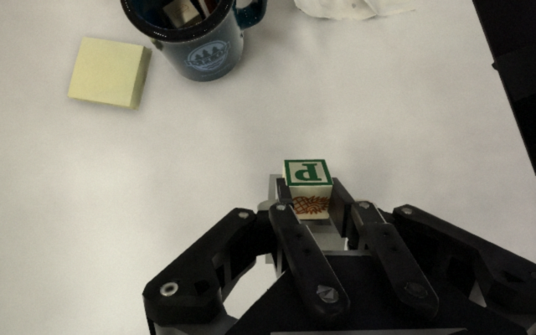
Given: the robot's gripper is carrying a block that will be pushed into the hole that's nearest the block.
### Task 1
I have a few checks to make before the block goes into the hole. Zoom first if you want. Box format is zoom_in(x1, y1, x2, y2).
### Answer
zoom_in(260, 150, 360, 250)
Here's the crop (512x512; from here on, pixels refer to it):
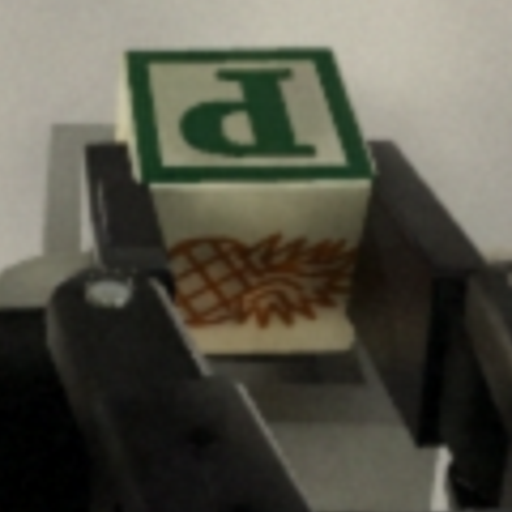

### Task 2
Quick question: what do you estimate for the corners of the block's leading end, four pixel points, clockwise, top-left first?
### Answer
[113, 211], [309, 208], [350, 354], [127, 358]

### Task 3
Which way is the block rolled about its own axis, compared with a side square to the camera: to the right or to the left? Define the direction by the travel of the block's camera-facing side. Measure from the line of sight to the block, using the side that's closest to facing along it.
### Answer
right

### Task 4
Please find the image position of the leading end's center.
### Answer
[224, 278]

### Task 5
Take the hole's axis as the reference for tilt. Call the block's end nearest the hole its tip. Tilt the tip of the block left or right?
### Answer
Right

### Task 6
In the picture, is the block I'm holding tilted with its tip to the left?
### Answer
Yes

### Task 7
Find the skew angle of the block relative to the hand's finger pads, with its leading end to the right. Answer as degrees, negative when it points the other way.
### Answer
1

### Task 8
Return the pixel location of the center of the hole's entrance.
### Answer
[227, 317]

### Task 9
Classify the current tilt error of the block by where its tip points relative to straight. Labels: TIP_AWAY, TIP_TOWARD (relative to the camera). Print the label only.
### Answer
TIP_AWAY

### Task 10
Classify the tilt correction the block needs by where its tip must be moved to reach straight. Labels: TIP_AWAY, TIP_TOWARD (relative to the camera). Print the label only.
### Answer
TIP_TOWARD

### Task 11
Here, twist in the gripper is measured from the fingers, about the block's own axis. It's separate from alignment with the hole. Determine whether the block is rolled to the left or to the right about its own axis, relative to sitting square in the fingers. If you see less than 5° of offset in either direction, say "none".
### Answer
none

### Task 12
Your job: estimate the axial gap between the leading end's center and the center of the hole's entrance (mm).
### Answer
7.2 mm

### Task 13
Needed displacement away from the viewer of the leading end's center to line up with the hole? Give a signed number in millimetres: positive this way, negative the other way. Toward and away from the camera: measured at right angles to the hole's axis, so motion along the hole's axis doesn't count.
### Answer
1.7

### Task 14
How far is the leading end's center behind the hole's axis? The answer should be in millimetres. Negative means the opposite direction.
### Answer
-1.7

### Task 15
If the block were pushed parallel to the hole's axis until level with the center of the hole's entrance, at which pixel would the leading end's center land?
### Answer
[221, 323]

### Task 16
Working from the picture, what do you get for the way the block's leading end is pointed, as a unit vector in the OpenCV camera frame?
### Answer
[0.00, 0.81, 0.58]

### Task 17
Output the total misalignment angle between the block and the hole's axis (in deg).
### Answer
15°
